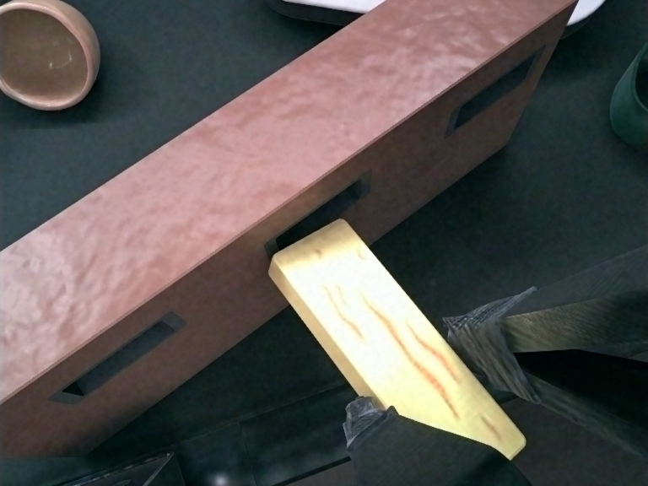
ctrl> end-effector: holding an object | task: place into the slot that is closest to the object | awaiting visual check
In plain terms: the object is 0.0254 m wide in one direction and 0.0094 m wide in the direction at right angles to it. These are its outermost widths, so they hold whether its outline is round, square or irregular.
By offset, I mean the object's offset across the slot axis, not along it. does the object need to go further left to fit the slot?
no

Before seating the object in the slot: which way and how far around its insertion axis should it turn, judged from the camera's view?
counterclockwise 19°

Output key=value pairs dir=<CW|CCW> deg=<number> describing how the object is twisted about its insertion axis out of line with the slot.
dir=CW deg=19

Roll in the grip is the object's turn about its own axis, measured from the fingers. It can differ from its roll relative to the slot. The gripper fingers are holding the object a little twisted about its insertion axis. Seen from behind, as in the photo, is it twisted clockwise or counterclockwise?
Clockwise

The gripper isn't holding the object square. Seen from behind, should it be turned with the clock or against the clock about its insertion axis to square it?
It should be turned against the clock.
